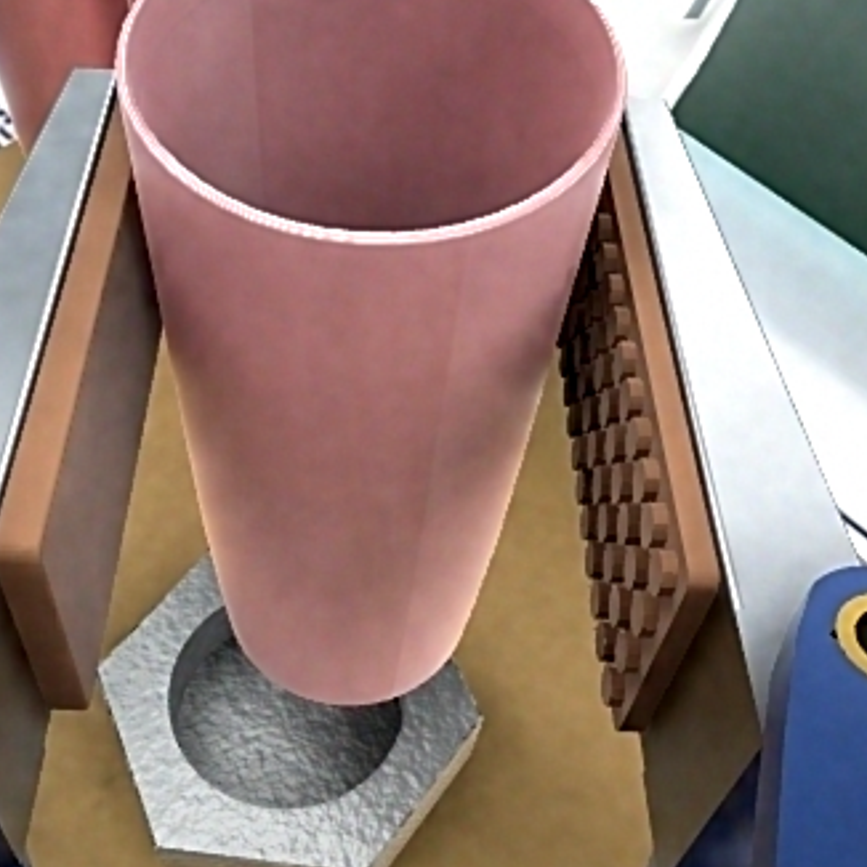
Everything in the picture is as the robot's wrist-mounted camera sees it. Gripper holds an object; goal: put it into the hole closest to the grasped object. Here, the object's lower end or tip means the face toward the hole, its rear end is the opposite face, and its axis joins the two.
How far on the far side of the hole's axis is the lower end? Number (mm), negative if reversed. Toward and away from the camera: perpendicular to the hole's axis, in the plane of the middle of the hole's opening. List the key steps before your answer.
Lower end at [348, 594], hole at [287, 692]
Gap along the axis ≈ 17.0 mm
Pushed straight in, it lands at [346, 641]
Its miss has a component of 48.6 px farther from the camera
Scale that way ≈ 5.74 px/mm
Offset = 48.6 / 5.74 = 8.5 mm
Answer: 8.5
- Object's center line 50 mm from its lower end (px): [357, 391]
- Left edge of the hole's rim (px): [167, 696]
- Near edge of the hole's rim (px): [289, 809]
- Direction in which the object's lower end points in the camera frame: [-0.03, 0.47, 0.88]
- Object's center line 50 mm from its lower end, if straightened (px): [353, 387]
